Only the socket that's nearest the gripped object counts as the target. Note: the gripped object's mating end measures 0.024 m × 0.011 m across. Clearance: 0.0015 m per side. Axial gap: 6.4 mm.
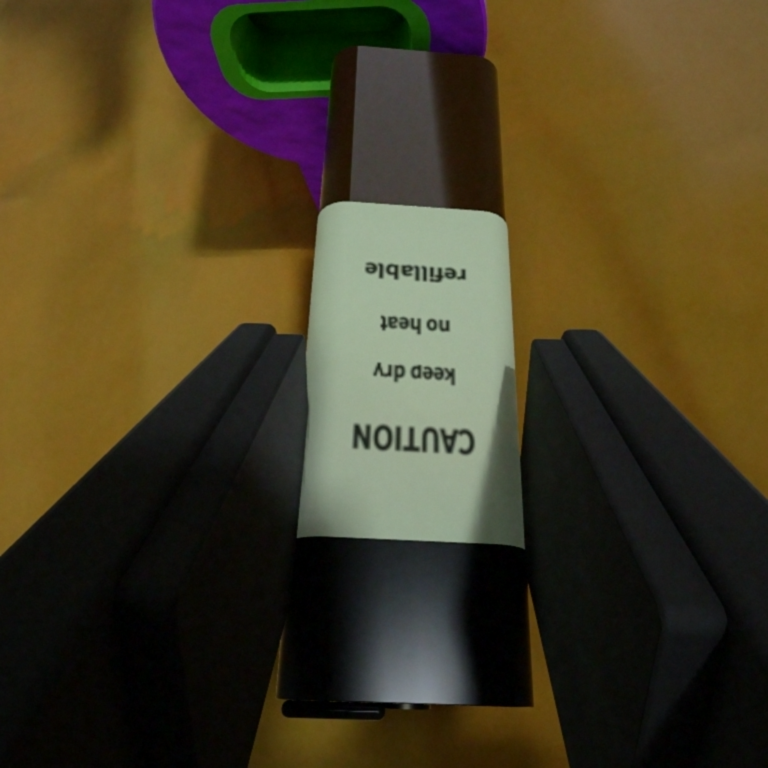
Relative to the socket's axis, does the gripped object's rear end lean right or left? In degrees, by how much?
Left, 1 deg
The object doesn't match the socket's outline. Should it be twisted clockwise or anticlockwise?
anticlockwise
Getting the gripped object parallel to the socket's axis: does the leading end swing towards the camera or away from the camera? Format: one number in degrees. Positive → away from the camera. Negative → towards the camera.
+1
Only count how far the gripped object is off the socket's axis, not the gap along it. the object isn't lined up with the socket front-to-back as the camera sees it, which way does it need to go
back, away from the camera
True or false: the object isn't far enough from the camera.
True
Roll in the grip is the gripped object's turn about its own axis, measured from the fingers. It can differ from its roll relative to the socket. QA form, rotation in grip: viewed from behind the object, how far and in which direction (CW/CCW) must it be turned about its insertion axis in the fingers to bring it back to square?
6° CCW
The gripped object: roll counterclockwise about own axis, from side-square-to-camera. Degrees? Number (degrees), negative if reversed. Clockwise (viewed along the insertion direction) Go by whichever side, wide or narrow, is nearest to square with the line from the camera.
-6
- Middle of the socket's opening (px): [322, 51]
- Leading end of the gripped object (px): [414, 82]
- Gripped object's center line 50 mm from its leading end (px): [408, 397]
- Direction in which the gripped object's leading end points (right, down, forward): [0.03, -0.91, 0.41]
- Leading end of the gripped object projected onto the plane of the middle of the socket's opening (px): [413, 51]
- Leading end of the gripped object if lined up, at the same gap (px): [320, 82]
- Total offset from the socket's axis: 14 mm
